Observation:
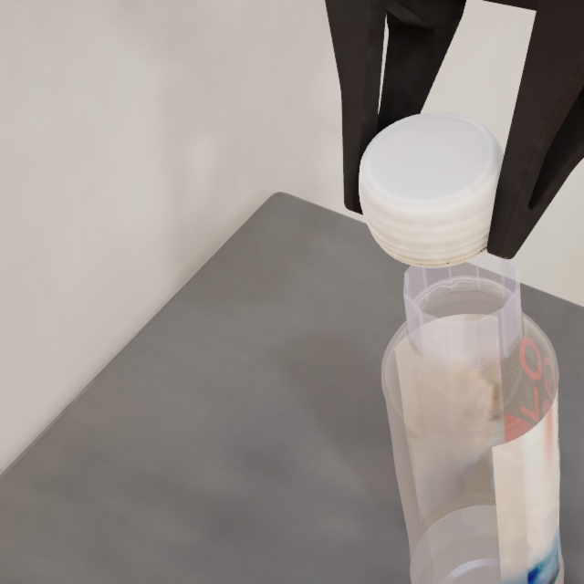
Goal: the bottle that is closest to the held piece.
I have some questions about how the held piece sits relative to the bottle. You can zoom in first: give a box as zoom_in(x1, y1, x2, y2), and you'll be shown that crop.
zoom_in(244, 60, 584, 400)
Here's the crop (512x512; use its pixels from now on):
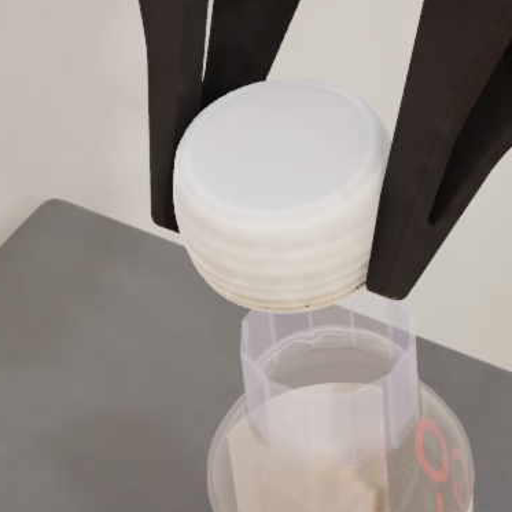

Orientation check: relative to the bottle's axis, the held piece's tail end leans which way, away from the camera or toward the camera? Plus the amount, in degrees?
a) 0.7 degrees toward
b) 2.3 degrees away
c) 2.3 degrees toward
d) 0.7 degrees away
c

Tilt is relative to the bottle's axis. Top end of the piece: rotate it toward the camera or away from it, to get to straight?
Away

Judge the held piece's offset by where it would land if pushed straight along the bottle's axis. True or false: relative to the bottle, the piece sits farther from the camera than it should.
False

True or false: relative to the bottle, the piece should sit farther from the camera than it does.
True
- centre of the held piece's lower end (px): (293, 239)
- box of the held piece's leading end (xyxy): [194, 168, 394, 314]
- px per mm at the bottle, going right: 5.0
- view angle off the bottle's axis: 43.8 degrees

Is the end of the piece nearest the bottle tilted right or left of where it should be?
right
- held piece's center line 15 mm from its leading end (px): (285, 182)
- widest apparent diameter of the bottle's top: 176 px
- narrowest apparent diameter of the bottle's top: 126 px
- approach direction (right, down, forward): [0.15, 0.68, 0.71]
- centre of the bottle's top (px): (327, 333)
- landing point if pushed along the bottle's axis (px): (304, 351)
